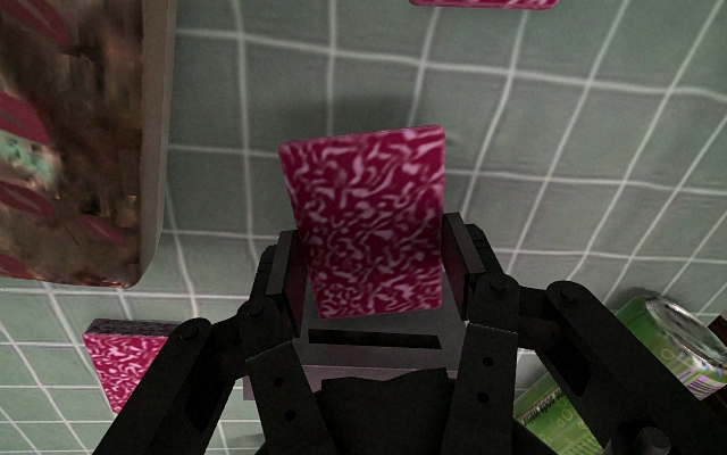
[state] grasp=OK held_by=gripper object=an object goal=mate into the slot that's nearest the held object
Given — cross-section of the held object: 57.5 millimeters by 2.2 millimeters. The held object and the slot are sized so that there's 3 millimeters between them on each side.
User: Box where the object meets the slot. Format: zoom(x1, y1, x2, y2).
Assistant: zoom(220, 40, 590, 410)
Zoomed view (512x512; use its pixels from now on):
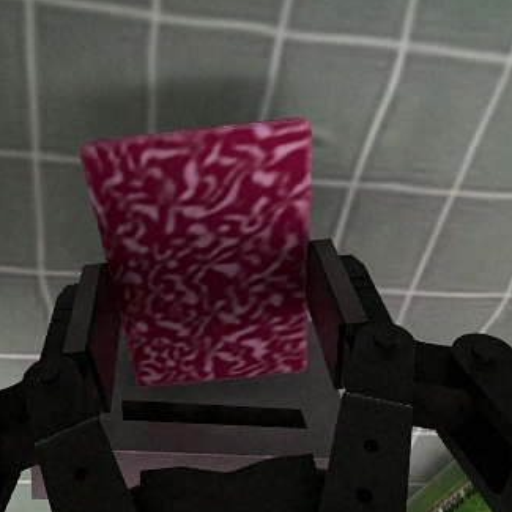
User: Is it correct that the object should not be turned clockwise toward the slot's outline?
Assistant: Yes
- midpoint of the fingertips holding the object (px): (209, 282)
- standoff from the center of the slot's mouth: 10 mm
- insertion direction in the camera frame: [-0.16, 0.80, 0.57]
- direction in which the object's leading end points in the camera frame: [0.10, 0.81, 0.57]
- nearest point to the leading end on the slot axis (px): (220, 394)
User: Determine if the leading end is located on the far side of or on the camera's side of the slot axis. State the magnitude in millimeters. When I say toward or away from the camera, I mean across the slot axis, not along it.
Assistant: far side, 6 mm
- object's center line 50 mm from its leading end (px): (206, 259)
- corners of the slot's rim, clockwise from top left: (122, 400), (302, 409), (307, 428), (120, 420)
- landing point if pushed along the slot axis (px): (214, 399)
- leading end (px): (220, 379)
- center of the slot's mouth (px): (215, 414)
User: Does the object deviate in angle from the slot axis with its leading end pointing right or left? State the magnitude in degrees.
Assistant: right, 14.5 degrees
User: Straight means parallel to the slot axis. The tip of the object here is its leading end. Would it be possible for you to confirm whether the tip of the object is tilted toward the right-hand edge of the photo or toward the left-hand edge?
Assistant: It is tilted toward the right-hand edge.
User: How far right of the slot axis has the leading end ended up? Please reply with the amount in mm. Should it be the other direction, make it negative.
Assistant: -2
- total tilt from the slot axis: 14.9 degrees
